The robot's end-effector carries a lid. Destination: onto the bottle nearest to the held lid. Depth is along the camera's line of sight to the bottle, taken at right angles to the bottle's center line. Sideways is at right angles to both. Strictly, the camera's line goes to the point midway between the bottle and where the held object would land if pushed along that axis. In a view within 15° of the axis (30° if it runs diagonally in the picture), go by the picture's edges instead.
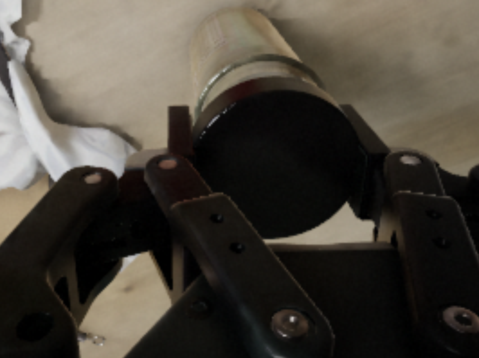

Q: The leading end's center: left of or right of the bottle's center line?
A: left

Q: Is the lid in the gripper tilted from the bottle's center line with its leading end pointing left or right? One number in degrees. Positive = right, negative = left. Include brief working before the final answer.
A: Leading end at (268, 151)
10 mm back along its center line: (274, 168)
If it were straight, that would be at (274, 168)
The difference has a component of 0.2 px left
At about 3.5 px/mm, that's 0.2 / 3.5 = 0.1 mm
Its tail end leans asin(0.1 / 10) = 1° that way, so its leading end points right
Answer: 1

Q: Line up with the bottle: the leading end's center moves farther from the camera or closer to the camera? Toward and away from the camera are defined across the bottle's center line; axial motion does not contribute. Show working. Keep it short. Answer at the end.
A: Leading end at (268, 151), bottle at (267, 132)
Gap along the axis ≈ 20.4 mm
Pushed straight on, it lands at (257, 123)
Its miss has a component of 11.8 px closer to the camera
Scale that way ≈ 2.56 px/mm
Offset = 11.8 / 2.56 = 4.6 mm
Answer: farther
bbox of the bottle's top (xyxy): [203, 71, 331, 187]
